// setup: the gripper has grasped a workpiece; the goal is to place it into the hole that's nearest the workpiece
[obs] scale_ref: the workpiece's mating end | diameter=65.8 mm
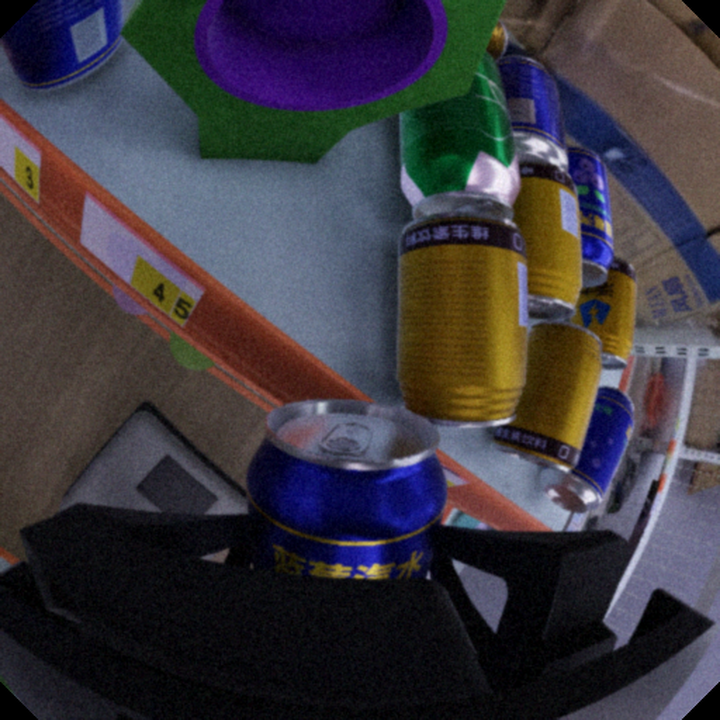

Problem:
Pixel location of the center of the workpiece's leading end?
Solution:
(352, 422)
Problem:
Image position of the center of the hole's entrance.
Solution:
(321, 45)
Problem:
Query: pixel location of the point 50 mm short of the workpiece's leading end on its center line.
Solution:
(341, 546)
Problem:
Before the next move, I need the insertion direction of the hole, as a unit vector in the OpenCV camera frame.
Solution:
[-0.08, -0.99, -0.11]
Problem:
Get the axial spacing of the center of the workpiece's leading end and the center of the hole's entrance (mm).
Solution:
116.4 mm
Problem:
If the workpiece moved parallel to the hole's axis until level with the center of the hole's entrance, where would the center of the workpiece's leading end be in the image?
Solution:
(326, 87)
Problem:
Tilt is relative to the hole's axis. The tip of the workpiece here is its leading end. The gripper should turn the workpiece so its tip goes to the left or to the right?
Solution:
So the tip goes to the left.
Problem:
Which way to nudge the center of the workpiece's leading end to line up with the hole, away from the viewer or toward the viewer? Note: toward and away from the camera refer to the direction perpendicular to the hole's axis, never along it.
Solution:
toward
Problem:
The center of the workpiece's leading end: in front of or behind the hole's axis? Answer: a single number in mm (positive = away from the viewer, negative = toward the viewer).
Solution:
22.4
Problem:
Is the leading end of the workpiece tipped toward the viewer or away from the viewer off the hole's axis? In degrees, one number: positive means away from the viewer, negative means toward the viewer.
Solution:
-3
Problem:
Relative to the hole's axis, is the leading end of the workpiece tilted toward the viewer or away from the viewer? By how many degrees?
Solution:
toward, 3 deg
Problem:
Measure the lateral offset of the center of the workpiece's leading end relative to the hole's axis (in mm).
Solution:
22.4 mm
